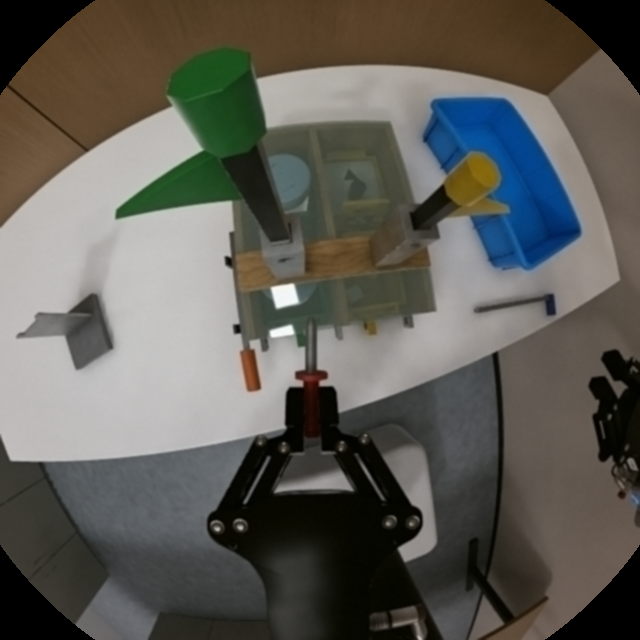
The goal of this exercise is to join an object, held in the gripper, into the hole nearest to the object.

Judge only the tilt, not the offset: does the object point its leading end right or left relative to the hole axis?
Right

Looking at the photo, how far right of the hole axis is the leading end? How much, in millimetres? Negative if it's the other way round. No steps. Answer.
+8.6

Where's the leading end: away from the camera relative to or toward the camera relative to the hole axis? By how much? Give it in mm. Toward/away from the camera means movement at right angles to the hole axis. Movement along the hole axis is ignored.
2.6 mm toward
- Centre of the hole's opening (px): (285,260)
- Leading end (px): (311,316)
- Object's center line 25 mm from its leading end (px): (311,368)
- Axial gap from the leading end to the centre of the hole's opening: 30.1 mm
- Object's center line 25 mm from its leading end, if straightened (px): (318,367)
